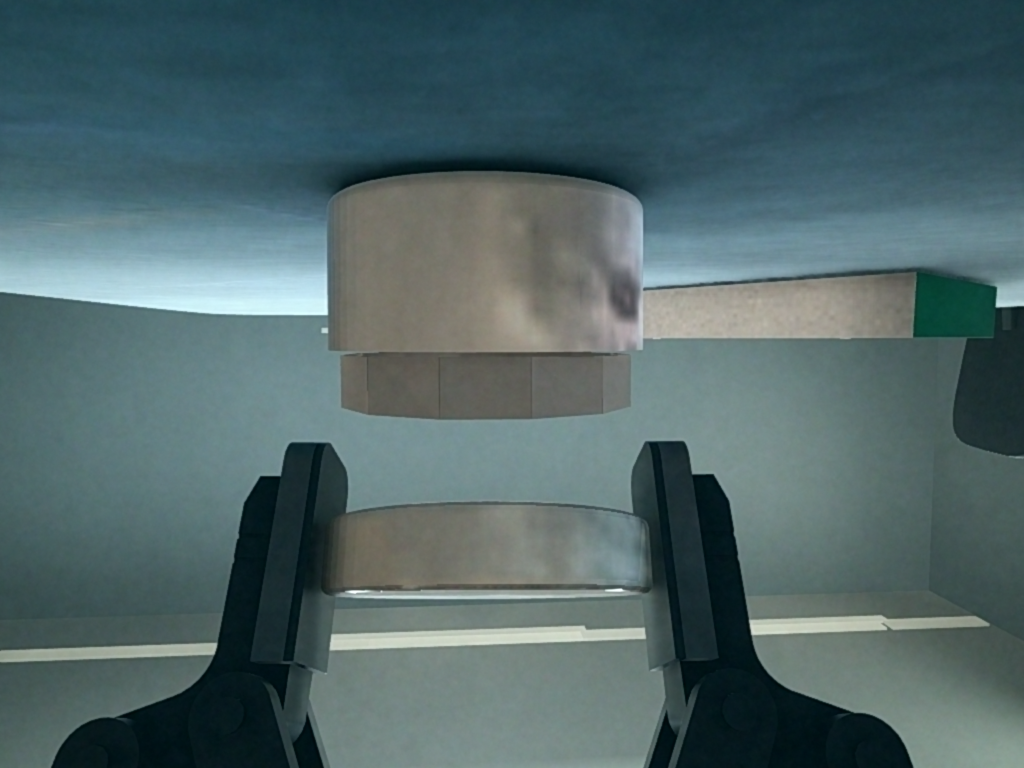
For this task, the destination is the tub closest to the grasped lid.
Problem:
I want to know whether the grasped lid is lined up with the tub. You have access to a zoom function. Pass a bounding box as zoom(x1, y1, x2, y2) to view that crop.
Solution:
zoom(230, 168, 830, 768)
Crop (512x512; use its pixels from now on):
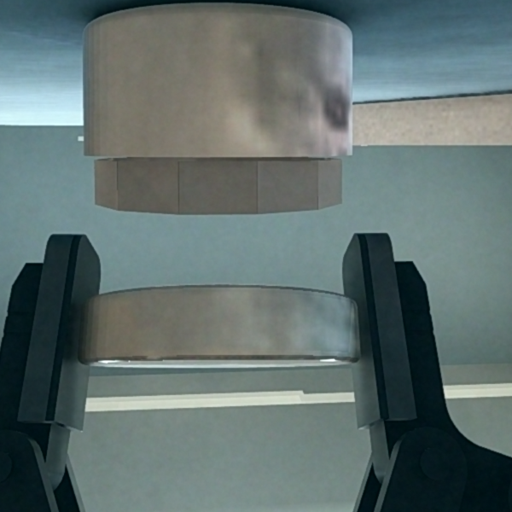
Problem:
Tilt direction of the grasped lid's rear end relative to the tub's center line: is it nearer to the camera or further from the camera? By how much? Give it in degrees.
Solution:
Nearer, 22°
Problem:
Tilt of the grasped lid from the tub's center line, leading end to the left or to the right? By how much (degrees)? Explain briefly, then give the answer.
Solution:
Leading end at [220, 304]
10 mm back along its center line: [220, 351]
If it were straight, that would be at [220, 349]
The difference has a component of 0.4 px to the left
At about 4.65 px/mm, that's 0.4 / 4.65 = 0.1 mm
Its rear end leans asin(0.1 / 10) = 1° that way, so its leading end points to the right
=> Right, 1°
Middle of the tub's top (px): [219, 200]
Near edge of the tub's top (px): [219, 215]
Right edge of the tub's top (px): [339, 200]
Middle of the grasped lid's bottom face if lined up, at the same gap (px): [219, 303]
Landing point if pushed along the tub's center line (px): [220, 201]
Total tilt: 22°
